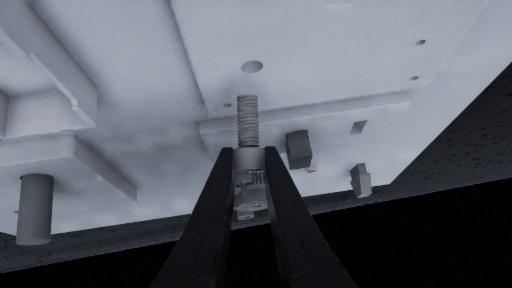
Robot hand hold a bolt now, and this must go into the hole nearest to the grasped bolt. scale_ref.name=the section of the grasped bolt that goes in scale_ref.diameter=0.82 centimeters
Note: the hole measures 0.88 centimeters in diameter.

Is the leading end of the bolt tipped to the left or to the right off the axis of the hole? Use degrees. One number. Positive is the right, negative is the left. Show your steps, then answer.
Leading end at (247, 96)
20 mm back along its center line: (248, 148)
If it were straight, that would be at (254, 144)
The difference has a component of 6.7 px to the left
At about 2.7 px/mm, that's 6.7 / 2.7 = 2.5 mm
Its back end leans asin(2.5 / 20) = 7° that way, so its leading end points to the right
=> 7
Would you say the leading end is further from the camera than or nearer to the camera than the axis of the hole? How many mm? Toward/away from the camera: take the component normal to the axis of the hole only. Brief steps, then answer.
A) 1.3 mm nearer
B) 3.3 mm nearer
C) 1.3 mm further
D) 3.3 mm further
Leading end at (247, 96), hole at (251, 67)
Gap along the axis ≈ 14.9 mm
Pushed straight in, it lands at (242, 64)
Its miss has a component of 4.6 px nearer to the camera
Scale that way ≈ 1.41 px/mm
Offset = 4.6 / 1.41 = 3.3 mm
=> B
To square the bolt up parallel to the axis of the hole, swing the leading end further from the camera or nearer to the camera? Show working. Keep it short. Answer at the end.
If it were straight, the bolt would be seen about 61° from end-on
It's seen about 76° from end-on
Its back end leans 76 - 61 = 15° further from the camera, so its leading end points nearer to the camera
=> further
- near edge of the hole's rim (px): (251, 61)
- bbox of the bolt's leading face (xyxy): [236, 94, 258, 99]
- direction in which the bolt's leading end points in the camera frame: [-0.03, -0.99, 0.13]
